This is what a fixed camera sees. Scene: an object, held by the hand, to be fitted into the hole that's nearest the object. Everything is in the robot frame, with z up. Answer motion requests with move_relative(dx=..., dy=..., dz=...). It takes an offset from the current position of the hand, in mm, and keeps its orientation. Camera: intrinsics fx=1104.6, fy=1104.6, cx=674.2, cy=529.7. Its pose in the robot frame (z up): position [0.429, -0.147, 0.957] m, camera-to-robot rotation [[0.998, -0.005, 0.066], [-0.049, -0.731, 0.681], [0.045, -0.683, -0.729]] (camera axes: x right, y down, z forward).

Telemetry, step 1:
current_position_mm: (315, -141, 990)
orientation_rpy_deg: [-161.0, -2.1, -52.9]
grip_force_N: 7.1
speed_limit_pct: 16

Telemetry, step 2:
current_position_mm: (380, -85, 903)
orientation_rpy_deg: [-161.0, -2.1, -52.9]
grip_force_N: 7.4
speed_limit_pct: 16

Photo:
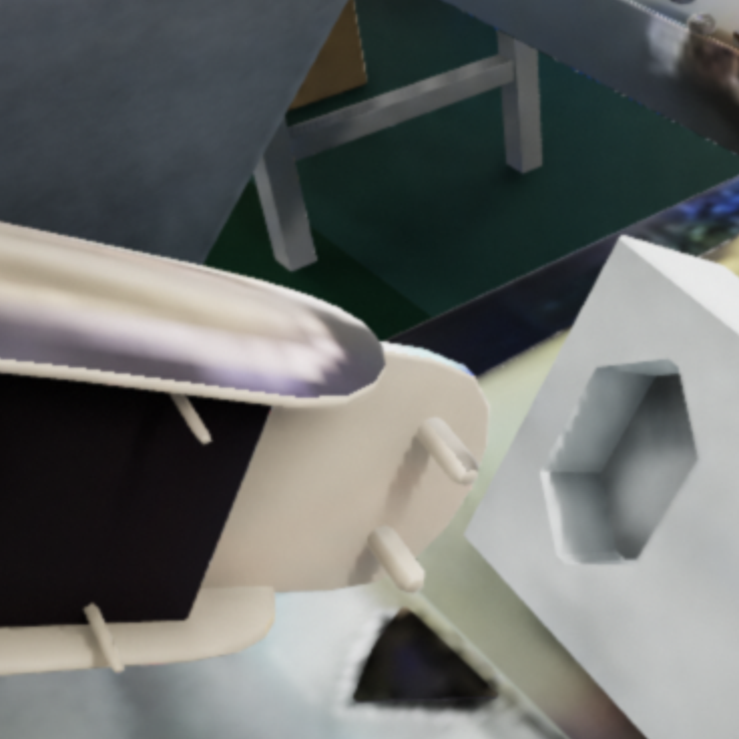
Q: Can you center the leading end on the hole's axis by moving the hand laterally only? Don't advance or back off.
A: move_relative(dx=3, dy=0, dz=3)

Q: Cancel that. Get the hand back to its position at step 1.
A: move_relative(dx=-65, dy=-56, dz=87)
